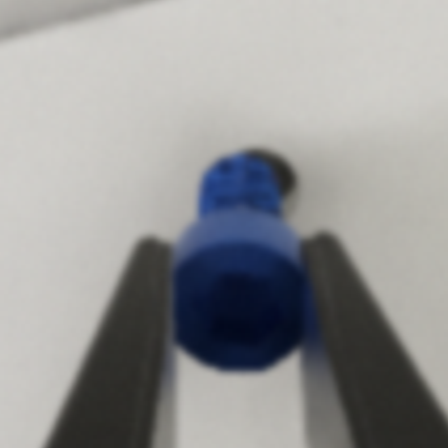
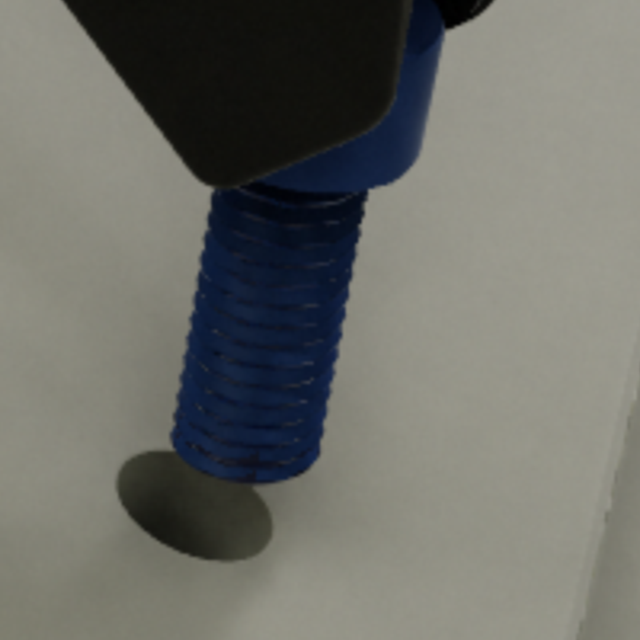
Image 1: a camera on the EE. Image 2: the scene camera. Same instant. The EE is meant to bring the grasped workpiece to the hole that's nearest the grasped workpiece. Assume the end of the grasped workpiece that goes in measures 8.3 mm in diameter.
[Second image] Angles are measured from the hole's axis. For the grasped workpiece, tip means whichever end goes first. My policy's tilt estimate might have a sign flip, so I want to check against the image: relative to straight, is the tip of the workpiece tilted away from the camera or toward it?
The tip is tilted toward the camera.
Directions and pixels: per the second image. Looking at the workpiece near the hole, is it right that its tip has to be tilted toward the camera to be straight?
No
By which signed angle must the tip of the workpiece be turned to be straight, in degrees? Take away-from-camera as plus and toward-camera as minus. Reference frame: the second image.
+1.6°
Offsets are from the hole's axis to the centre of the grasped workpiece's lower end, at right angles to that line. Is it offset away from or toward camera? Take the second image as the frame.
Away
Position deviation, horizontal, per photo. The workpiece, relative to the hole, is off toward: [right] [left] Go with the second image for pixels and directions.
Right
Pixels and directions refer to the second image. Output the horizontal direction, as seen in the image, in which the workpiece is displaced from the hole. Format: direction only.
right
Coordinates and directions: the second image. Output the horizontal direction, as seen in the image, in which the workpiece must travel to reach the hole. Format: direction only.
left
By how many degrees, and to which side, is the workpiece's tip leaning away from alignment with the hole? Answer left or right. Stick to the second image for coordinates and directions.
12.2 degrees, right
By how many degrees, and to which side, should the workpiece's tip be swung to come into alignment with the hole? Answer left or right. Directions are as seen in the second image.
12.2 degrees, left
